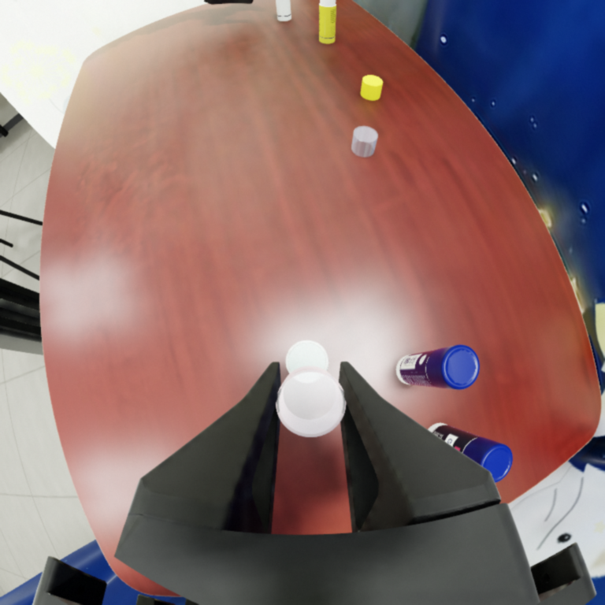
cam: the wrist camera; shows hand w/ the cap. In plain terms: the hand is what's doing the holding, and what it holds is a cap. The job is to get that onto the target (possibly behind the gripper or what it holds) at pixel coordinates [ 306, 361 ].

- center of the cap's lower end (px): (309, 394)
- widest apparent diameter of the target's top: 43 px
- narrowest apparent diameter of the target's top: 42 px
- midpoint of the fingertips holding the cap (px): (309, 373)
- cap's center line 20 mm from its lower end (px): (310, 402)
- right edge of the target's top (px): (328, 361)
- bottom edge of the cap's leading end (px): (309, 421)
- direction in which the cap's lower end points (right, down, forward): [0.00, 0.15, 0.99]
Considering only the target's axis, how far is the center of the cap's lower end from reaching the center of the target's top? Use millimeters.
Can't tell exactly from nearly end-on: about 11 to 28 mm. A side view would settle it.
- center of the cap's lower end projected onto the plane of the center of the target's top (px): (310, 390)
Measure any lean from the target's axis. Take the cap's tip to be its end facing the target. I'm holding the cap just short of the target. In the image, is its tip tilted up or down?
Up
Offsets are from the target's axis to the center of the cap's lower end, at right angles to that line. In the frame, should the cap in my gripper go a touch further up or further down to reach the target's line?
up
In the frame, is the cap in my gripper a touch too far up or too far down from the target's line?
down
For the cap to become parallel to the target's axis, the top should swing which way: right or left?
left
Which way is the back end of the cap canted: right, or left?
It's canted right.
